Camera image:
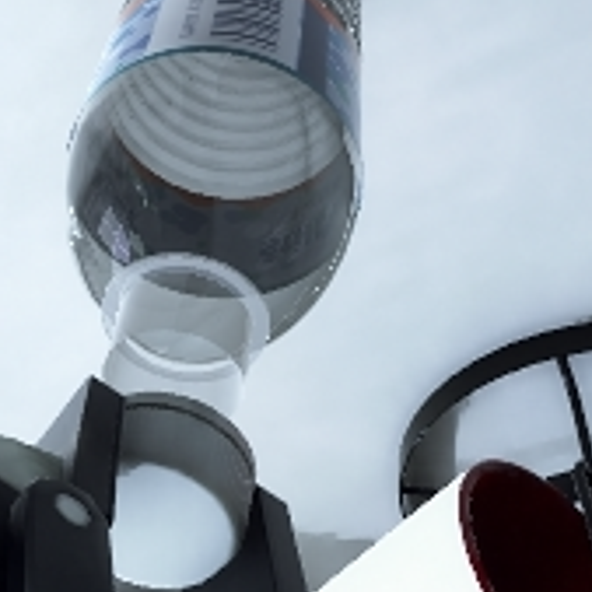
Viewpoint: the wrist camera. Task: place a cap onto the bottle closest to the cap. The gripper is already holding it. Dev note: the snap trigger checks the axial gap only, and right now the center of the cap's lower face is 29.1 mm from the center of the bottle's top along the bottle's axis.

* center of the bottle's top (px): (184, 324)
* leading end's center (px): (166, 462)
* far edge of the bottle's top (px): (173, 382)
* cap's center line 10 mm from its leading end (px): (154, 504)
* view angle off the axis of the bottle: 43.9 degrees
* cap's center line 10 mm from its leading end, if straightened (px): (157, 511)
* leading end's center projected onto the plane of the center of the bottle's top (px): (189, 341)
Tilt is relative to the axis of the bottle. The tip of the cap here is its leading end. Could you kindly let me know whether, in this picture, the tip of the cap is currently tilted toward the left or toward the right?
The tip is tilted toward the right.
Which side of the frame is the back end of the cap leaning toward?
Left
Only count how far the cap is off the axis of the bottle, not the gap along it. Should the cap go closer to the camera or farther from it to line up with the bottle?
Closer
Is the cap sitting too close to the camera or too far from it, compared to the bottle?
Too far
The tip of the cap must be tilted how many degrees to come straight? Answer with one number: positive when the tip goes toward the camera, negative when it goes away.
+7.4°
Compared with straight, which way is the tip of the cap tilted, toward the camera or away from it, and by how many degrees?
Away from the camera, 7.4°
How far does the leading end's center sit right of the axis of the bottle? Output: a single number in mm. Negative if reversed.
1.5
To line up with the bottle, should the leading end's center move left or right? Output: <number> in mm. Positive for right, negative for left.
-1.5
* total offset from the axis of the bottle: 4.4 mm
